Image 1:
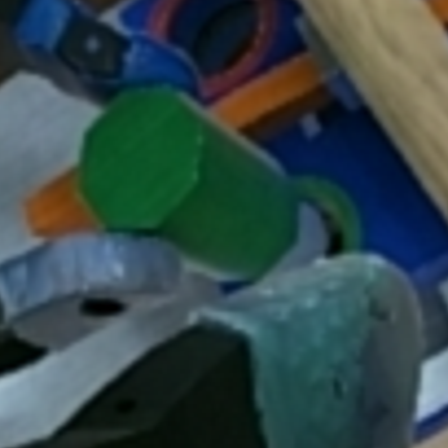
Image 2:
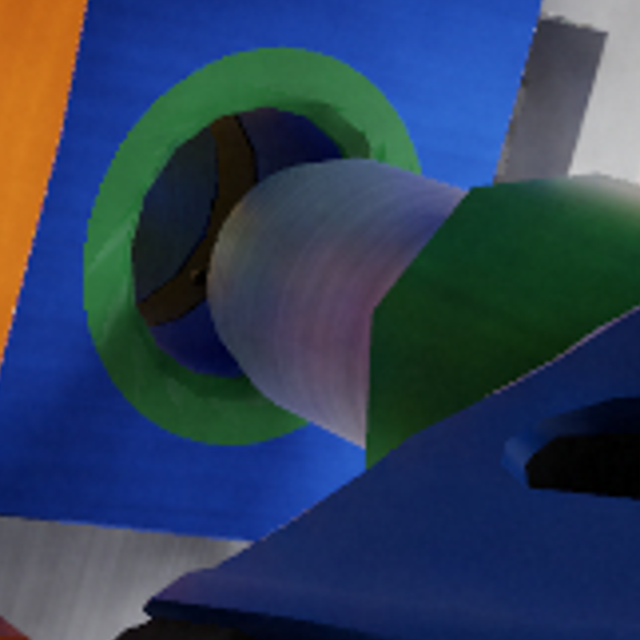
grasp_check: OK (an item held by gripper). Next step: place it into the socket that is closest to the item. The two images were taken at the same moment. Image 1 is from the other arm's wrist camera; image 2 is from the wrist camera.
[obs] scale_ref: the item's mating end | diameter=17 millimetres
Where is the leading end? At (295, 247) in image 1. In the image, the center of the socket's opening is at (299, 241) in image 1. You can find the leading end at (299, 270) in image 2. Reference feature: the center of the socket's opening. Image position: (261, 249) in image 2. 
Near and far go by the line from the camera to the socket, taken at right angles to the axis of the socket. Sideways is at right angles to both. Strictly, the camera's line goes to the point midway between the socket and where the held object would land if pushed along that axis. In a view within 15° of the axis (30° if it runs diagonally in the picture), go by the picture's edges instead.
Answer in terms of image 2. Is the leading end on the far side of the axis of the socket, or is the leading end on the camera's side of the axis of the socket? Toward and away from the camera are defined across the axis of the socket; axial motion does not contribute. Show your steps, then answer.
Image 2: leading end at (299, 270), socket at (261, 249)
Image 1: leading end at (295, 247), socket at (299, 241)
Let g be the gap along the axis, d the offset away from image 2's camera, and s the offset downward in image 2
s ≈ 0.3 mm
In image 2 it looks 2.8 mm out along the axis: 0.59 g + 0.81 d = 2.8
In image 1 it looks 0.2 mm out along the axis: 0.43 g - 0.66 d + 0.61 s = 0.2
Solving: g = 2.5 mm, d = 1.6 mm
So: Far side

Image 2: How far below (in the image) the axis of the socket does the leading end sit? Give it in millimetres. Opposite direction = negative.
0.3

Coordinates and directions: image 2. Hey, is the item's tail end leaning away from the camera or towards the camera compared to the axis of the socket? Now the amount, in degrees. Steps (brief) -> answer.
If it were straight, the item would be seen about 37° from end-on
It's seen about 36° from end-on
Its tail end leans 37 - 36 = 1° towards the camera, so its leading end points away from the camera
So: Towards, 1 degree
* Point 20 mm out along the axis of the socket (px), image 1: (259, 219)
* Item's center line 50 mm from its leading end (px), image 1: (177, 180)
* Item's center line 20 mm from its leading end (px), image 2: (484, 348)
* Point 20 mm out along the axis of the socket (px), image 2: (444, 324)
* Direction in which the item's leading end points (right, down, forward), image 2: [-0.55, -0.23, 0.80]
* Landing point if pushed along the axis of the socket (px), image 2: (277, 261)
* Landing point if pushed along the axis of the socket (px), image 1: (299, 249)
